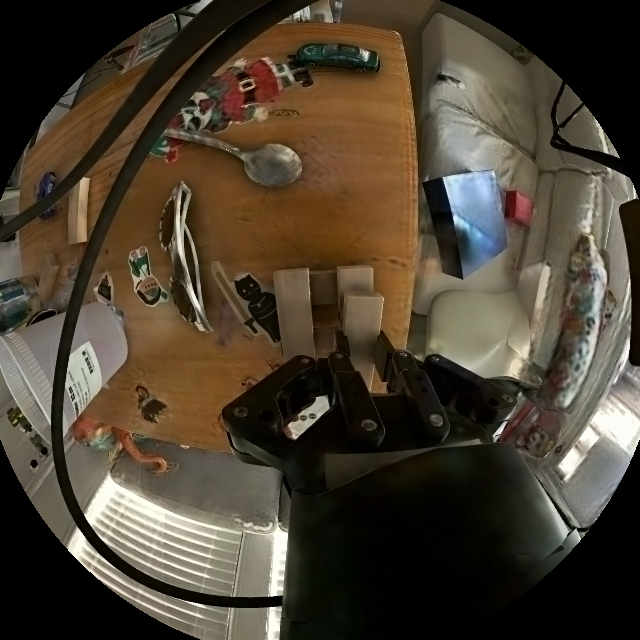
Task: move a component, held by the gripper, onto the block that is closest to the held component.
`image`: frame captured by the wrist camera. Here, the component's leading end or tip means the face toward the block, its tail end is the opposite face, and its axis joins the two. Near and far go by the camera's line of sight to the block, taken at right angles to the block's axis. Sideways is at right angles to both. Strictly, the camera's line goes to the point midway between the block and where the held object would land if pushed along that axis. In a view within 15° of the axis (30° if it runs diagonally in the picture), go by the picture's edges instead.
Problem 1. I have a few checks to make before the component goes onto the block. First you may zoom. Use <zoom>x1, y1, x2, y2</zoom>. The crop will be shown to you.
<zoom>260, 250, 450, 440</zoom>
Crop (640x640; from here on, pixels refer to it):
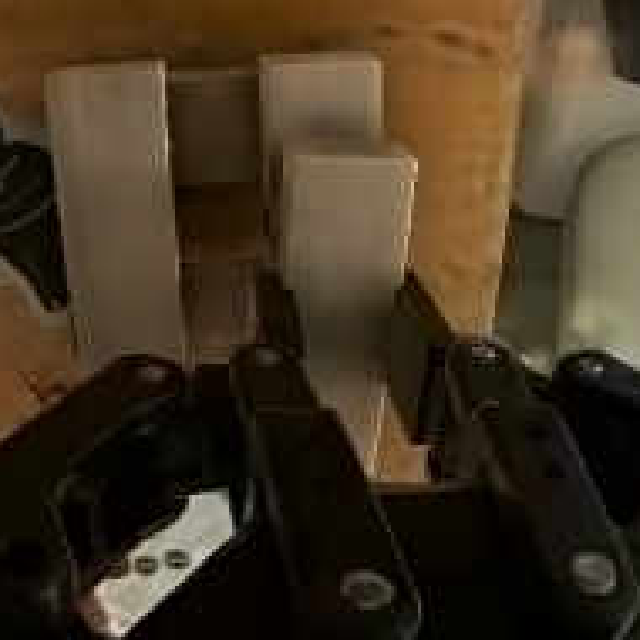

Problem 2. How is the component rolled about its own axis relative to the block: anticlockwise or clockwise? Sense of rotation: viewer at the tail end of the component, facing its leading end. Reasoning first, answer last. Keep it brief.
Across its leading end, its midline runs from (273, 302) to (380, 303)
Matched to the block, that would run from (273, 306) to (381, 299)
So it's rolled about 5° clockwise
So: Clockwise

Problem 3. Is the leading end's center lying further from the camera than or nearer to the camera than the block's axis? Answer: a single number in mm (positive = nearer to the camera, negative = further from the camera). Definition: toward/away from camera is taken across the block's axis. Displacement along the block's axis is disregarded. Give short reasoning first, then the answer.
Leading end at (327, 303), block at (326, 232)
Gap along the axis ≈ 2.6 mm
Pushed straight on, it lands at (325, 298)
Its miss has a component of 59.6 px further from the camera
Scale that way ≈ 4.08 px/mm
Offset = 59.6 / 4.08 = 14.6 mm
So: -14.6

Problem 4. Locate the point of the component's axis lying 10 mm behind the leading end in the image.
(334, 323)

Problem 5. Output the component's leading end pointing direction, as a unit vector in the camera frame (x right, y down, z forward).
[-0.01, -0.36, 0.93]

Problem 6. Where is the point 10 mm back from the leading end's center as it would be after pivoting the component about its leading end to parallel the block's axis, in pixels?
(335, 323)

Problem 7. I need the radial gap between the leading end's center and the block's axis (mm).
15.8 mm
